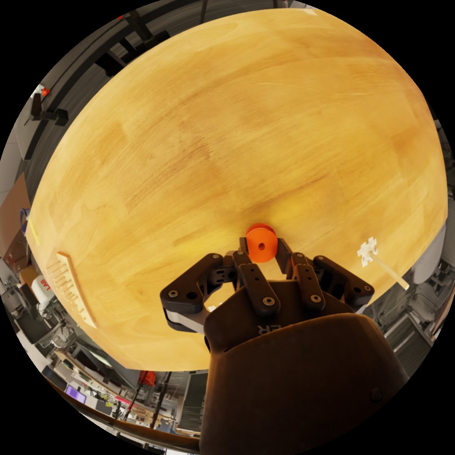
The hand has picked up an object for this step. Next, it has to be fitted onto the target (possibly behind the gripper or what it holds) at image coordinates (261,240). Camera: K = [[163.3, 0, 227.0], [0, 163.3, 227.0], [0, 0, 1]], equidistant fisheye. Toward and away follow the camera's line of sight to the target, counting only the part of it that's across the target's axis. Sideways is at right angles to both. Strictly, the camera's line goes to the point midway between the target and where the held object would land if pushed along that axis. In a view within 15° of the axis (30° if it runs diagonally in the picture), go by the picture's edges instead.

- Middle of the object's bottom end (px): (260, 244)
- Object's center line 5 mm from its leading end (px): (261, 245)
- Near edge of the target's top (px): (255, 225)
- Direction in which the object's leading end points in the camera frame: [0.03, -0.09, 1.00]
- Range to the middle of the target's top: 18.7 cm
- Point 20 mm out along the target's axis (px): (263, 246)
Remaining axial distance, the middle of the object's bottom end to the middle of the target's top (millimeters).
Hard to tell from this far: about 0 to 18 mm. A closer look would help.
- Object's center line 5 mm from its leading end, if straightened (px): (260, 246)
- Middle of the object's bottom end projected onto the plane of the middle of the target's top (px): (258, 241)
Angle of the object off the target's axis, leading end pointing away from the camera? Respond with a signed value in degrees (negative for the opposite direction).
9
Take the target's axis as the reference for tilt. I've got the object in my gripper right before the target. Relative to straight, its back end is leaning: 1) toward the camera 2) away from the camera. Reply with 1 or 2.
1
